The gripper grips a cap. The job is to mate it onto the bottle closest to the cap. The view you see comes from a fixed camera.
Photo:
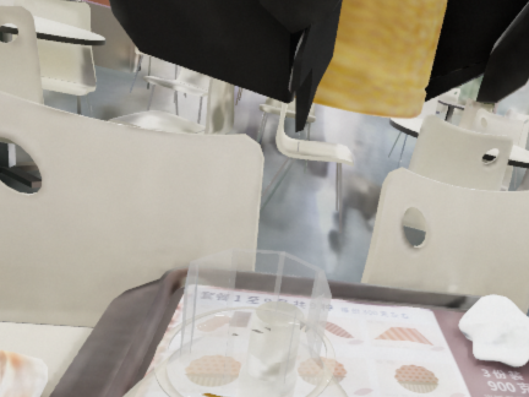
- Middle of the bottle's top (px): (262, 278)
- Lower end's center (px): (321, 88)
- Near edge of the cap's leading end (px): (322, 106)
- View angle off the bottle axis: 61°
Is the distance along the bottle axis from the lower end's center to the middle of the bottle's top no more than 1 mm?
No
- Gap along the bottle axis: 32.5 mm
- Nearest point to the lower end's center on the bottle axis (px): (292, 80)
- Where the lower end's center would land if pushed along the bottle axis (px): (287, 286)
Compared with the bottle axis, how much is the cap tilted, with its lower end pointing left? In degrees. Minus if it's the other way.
0
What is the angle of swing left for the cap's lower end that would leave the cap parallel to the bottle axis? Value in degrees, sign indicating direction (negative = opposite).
0
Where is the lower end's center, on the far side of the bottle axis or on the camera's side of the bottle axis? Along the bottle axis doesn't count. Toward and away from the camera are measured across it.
Camera's side
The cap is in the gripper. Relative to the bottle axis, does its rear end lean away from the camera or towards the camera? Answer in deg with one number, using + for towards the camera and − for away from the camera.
+1
